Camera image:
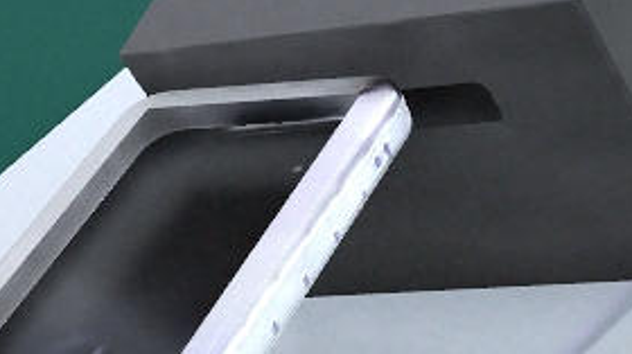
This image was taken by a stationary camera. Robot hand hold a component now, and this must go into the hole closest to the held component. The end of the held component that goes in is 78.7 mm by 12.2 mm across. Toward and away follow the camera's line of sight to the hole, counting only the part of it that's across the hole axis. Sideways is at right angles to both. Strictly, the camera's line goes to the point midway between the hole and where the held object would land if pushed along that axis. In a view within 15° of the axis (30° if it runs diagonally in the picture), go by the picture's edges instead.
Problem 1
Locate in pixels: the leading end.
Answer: (278, 100)

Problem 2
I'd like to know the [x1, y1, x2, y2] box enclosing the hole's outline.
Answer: [209, 80, 506, 146]

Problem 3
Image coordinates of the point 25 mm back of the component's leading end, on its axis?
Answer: (231, 164)

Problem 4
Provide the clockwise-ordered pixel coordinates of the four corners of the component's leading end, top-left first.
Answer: (154, 89), (391, 71), (409, 111), (172, 127)

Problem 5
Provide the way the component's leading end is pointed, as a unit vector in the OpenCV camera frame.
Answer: [0.34, -0.54, 0.77]

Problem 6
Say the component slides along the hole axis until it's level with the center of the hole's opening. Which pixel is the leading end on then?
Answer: (282, 92)

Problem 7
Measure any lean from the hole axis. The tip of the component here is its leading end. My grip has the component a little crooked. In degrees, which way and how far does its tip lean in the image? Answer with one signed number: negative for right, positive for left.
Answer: -5°

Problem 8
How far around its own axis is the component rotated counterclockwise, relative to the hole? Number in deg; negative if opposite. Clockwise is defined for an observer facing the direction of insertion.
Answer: -3

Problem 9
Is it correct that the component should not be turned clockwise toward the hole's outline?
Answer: Yes

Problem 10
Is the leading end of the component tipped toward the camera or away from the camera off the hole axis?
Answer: Away

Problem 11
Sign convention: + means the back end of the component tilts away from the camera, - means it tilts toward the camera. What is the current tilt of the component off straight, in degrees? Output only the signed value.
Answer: -7
